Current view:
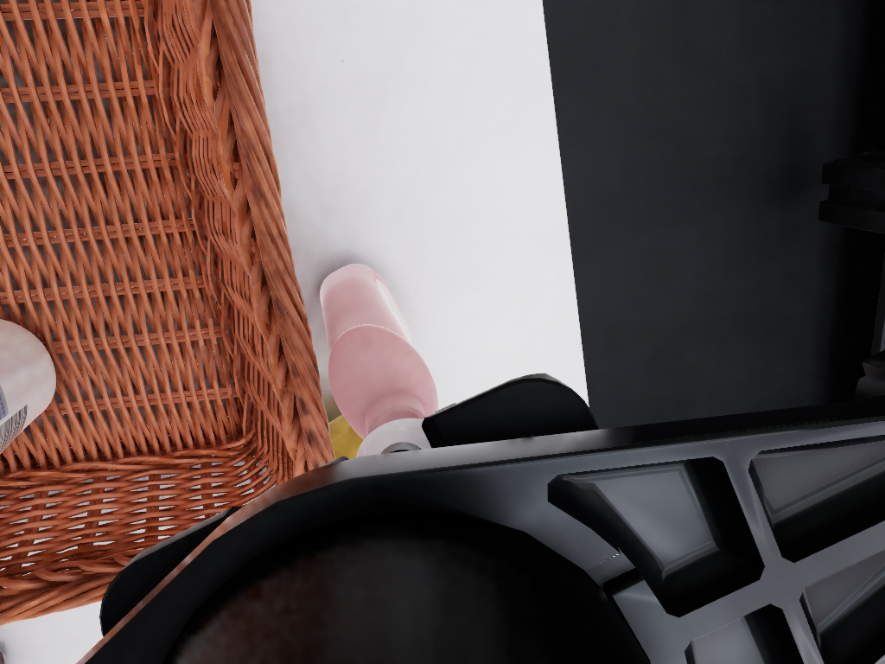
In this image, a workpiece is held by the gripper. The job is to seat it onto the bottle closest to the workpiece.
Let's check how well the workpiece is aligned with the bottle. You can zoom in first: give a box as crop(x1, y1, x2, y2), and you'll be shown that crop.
crop(310, 400, 490, 580)
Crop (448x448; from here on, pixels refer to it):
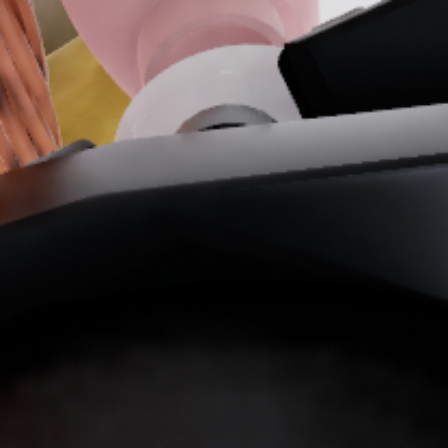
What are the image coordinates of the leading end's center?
(238, 144)
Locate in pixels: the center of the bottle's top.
(221, 81)
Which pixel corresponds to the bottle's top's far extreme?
(238, 144)
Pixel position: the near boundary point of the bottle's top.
(203, 15)
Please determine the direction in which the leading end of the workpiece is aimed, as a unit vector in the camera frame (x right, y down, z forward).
[-0.17, -0.43, 0.88]
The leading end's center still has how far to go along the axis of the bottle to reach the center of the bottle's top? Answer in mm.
15 mm
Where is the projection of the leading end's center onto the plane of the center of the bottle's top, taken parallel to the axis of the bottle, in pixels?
(220, 77)
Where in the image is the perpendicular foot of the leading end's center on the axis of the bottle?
(239, 148)
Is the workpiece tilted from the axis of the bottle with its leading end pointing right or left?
right
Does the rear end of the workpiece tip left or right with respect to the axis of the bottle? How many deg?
left, 4°
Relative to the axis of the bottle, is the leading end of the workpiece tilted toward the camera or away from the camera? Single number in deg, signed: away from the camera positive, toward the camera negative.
-4
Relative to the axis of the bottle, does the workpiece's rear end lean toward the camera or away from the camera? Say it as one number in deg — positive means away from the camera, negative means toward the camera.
+4
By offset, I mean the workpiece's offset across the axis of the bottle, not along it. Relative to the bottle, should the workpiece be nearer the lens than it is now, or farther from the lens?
Farther
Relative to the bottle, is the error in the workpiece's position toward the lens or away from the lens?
Toward the lens
